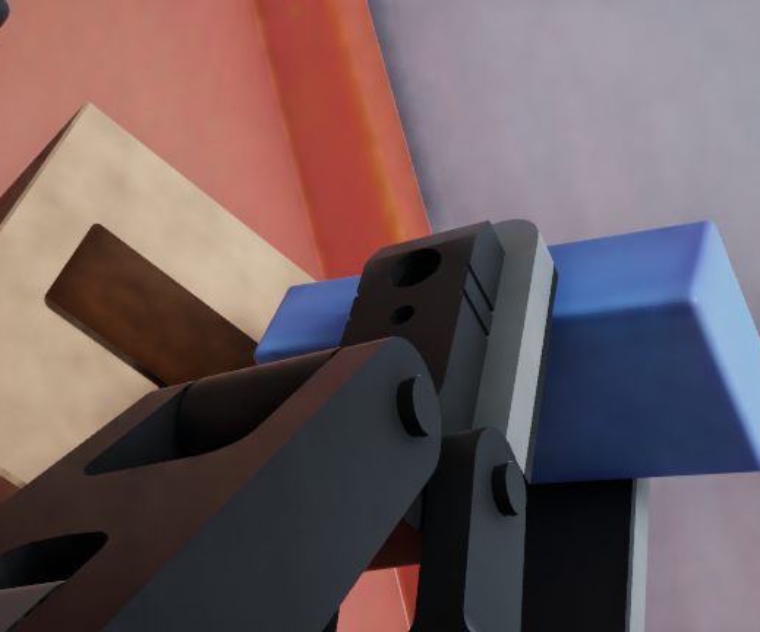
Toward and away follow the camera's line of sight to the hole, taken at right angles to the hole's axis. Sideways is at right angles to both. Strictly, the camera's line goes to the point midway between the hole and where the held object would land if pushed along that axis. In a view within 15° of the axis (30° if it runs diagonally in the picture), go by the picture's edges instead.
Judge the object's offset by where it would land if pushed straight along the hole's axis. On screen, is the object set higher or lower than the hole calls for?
lower

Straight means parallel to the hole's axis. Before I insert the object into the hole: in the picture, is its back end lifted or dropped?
Dropped

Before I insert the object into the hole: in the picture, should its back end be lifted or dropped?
Lifted

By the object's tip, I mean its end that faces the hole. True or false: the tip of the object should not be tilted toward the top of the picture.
True

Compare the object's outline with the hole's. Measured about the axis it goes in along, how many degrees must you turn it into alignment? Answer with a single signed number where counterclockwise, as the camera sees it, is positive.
+2 degrees

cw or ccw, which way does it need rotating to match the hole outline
ccw

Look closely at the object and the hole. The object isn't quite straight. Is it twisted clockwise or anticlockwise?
clockwise

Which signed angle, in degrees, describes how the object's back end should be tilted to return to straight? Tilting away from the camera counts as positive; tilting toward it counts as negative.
-7°

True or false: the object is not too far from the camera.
False

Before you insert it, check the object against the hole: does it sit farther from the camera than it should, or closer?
Farther

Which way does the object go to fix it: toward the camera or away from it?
Toward the camera, 12 mm.
